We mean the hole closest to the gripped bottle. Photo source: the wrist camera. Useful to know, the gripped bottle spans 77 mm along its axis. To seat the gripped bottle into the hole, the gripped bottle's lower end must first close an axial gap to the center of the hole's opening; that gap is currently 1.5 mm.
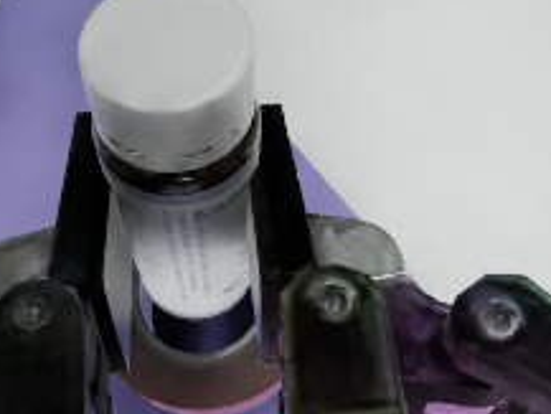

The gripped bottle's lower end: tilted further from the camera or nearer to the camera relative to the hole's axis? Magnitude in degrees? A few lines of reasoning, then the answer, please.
If it were straight, the gripped bottle would be seen about 16° from end-on
It's seen about 21° from end-on
Its top leans 21 - 16 = 5° further from the camera, so its lower end points nearer to the camera
So: 5 degrees nearer

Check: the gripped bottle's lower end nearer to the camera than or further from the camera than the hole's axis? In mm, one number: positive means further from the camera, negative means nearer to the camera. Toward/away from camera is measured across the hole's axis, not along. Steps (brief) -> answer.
Lower end at [197, 271], hole at [200, 292]
Gap along the axis ≈ 1.5 mm
Pushed straight in, it lands at [197, 273]
Its miss has a component of 19.5 px further from the camera
Scale that way ≈ 4.46 px/mm
Offset = 19.5 / 4.46 = 4.4 mm
So: 4.4

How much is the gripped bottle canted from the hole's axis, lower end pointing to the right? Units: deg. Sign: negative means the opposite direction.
-1

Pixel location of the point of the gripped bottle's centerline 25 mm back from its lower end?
[190, 223]

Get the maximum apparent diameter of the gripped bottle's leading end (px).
109

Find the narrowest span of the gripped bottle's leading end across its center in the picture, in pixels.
100

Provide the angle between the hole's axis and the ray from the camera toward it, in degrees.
14

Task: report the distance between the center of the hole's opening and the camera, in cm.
14.8 cm

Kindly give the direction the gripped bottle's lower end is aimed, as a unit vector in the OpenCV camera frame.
[-0.01, 0.58, 0.81]

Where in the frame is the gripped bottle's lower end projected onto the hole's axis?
[200, 290]
